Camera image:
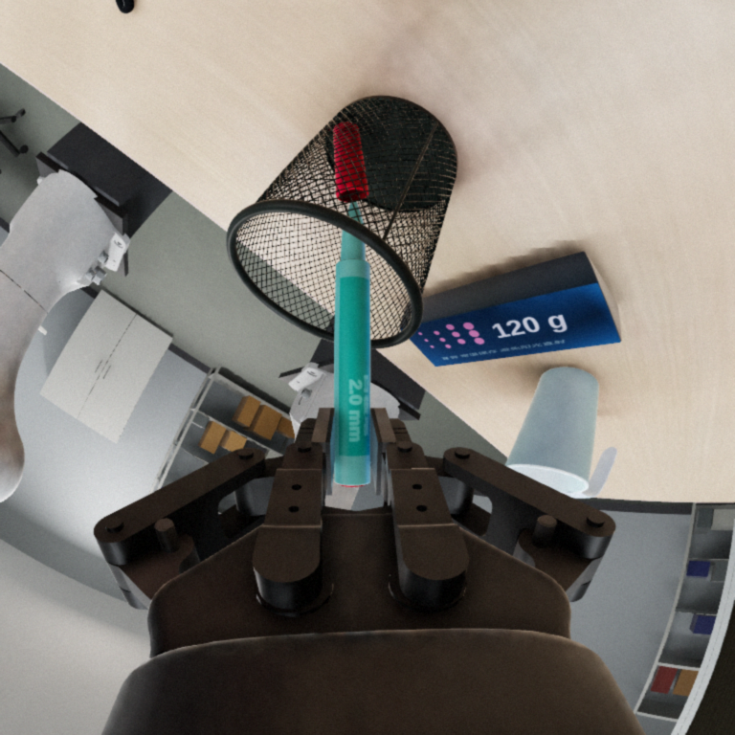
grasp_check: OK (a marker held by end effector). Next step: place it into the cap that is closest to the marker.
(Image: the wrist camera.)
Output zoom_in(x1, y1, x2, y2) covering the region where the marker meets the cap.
zoom_in(320, 180, 420, 280)
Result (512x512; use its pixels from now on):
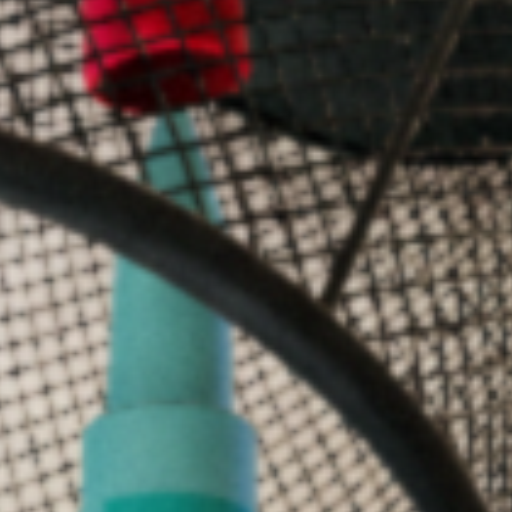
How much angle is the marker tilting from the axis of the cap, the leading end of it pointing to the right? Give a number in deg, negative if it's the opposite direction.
+6
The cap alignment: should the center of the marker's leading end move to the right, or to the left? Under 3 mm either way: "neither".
neither
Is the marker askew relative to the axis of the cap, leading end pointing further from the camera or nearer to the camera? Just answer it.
Further
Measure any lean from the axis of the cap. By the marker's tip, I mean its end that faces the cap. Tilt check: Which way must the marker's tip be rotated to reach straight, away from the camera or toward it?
The tip must be rotated 7° toward the camera.
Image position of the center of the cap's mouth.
(167, 80)
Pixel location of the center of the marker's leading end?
(174, 111)
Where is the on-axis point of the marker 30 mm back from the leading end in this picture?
(170, 382)
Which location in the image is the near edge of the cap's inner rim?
(164, 49)
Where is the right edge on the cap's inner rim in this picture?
(238, 74)
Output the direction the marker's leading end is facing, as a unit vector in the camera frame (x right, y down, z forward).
[0.00, -0.99, 0.10]
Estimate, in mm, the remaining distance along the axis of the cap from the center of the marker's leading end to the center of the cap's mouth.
3.3 mm
